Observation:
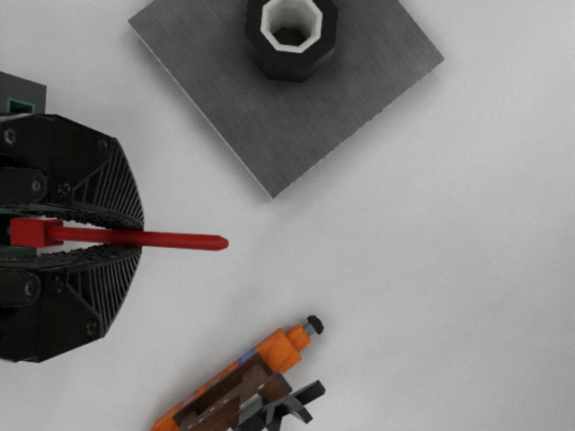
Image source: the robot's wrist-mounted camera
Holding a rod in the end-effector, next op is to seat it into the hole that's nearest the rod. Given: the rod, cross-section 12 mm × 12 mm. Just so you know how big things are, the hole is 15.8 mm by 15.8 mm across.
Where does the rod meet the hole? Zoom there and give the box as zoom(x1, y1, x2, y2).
zoom(0, 180, 100, 280)
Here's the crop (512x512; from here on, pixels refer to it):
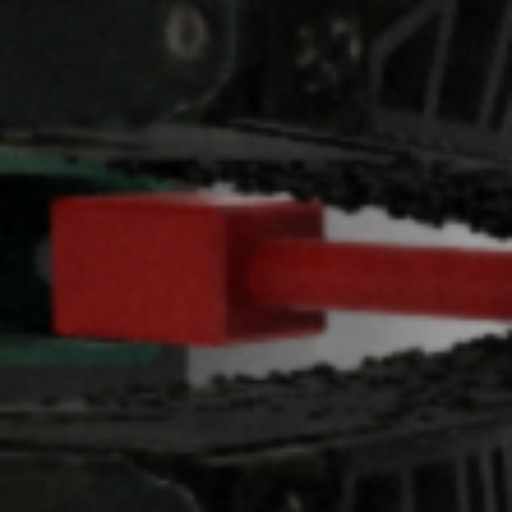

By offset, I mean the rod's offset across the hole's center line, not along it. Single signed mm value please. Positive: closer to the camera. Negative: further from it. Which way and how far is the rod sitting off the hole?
5

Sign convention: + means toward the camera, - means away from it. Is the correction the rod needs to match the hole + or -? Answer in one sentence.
The correction is -.

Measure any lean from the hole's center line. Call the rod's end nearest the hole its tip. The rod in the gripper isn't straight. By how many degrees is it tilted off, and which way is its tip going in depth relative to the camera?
5°, tip toward the camera

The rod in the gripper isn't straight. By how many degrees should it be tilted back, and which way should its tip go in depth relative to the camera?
5°, tip away from the camera

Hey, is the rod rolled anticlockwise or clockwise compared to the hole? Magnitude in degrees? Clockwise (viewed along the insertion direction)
5° anticlockwise

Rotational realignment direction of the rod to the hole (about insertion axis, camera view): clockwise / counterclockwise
clockwise

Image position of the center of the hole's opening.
[69, 260]

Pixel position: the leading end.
[51, 258]

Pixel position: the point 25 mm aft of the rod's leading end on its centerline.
[259, 271]

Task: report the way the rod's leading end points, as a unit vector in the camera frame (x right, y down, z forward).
[-0.93, -0.03, 0.38]

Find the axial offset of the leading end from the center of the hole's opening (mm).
5

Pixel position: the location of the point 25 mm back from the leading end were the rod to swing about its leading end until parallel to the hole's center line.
[234, 271]

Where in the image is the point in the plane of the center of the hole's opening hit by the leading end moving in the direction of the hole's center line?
[20, 256]
